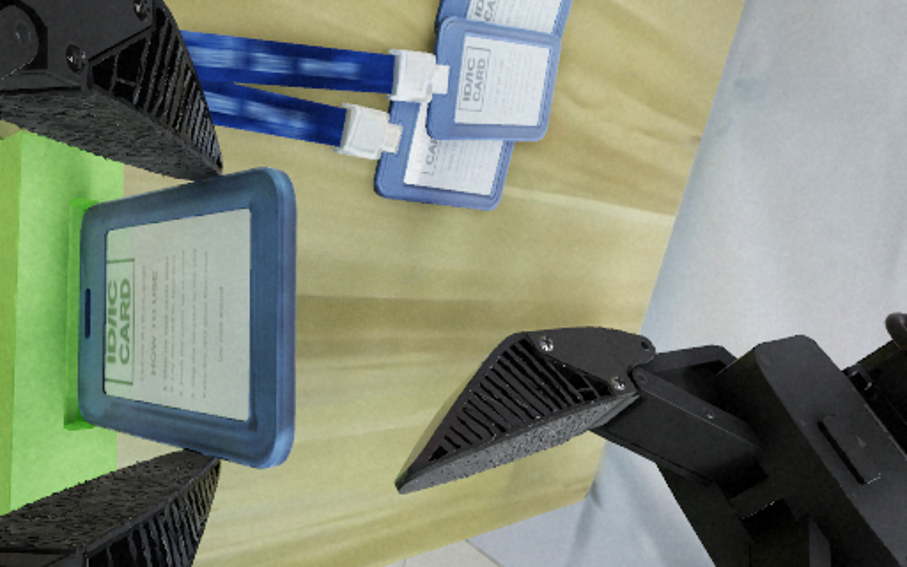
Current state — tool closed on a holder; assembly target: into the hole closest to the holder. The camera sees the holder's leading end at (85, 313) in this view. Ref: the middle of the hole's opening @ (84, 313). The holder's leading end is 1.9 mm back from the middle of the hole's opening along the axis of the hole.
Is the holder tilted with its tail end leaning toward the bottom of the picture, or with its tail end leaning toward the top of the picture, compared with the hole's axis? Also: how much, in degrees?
down, 1.2 deg
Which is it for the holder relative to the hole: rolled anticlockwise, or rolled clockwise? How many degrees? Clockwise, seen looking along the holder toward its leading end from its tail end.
anticlockwise, 1.1 deg
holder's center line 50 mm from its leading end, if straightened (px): (161, 310)
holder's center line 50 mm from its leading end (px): (159, 315)
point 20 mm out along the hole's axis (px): (111, 312)
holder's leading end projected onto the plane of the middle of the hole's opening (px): (83, 313)
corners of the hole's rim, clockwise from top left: (70, 197), (103, 201), (98, 428), (63, 431)
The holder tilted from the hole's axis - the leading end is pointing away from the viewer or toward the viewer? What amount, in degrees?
away, 0.6 deg
